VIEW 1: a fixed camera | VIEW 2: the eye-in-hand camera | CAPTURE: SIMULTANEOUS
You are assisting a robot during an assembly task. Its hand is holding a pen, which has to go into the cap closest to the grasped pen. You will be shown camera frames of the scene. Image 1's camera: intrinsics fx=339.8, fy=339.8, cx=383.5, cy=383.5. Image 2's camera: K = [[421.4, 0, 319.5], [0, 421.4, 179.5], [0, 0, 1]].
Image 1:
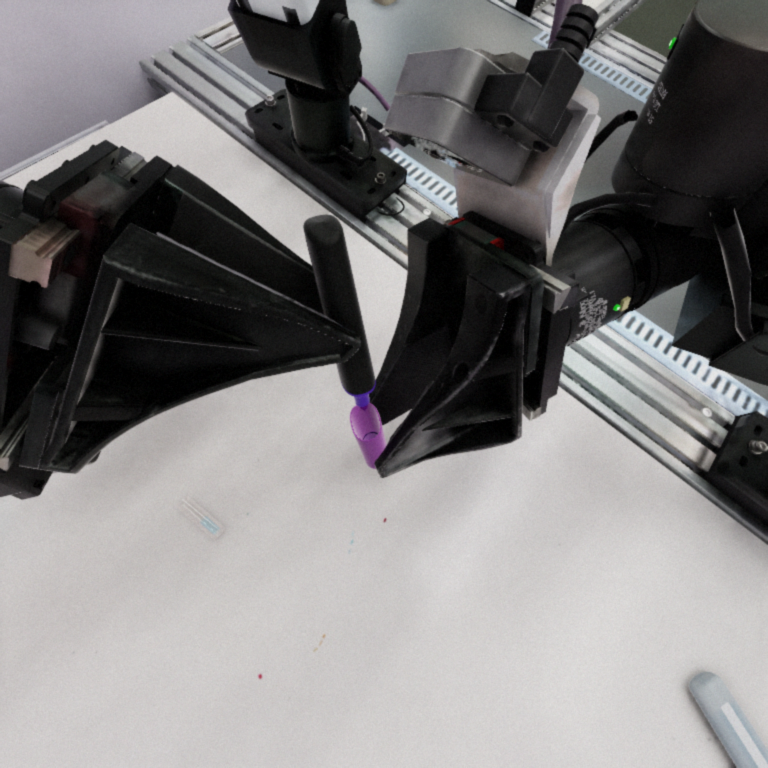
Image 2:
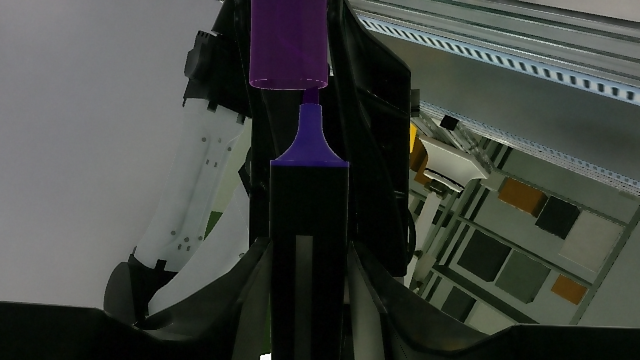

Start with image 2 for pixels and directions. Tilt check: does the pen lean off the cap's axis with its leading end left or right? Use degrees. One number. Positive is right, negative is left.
0
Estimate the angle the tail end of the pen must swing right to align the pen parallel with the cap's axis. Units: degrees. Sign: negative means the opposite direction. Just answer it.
0
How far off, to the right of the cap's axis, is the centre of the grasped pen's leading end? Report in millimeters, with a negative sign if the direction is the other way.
+8
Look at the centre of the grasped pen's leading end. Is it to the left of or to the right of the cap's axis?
right
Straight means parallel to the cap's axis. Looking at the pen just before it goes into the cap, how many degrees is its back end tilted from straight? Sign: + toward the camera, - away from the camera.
-3°
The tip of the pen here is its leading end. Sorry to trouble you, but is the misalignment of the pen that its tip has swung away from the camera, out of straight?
No
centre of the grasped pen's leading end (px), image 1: (364, 409)
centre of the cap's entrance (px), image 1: (365, 420)
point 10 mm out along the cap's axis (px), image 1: (361, 409)
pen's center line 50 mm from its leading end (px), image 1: (348, 339)
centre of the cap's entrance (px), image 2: (288, 84)
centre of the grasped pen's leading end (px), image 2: (311, 86)
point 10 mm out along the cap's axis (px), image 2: (288, 113)
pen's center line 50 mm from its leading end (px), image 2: (308, 229)
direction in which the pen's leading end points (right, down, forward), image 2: [0.02, -1.00, -0.04]
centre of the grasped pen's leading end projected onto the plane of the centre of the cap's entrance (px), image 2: (311, 85)
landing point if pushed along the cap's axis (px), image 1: (364, 409)
